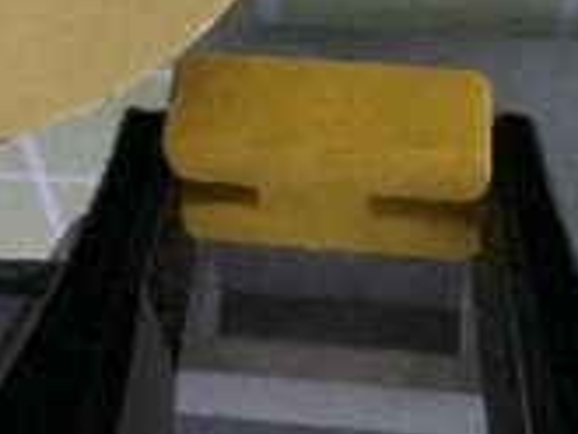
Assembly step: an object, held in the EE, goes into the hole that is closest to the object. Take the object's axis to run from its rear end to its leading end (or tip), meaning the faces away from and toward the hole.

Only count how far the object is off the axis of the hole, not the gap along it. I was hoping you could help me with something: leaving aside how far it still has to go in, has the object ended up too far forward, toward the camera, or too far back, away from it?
back
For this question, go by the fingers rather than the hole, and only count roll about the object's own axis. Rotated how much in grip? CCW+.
-4°
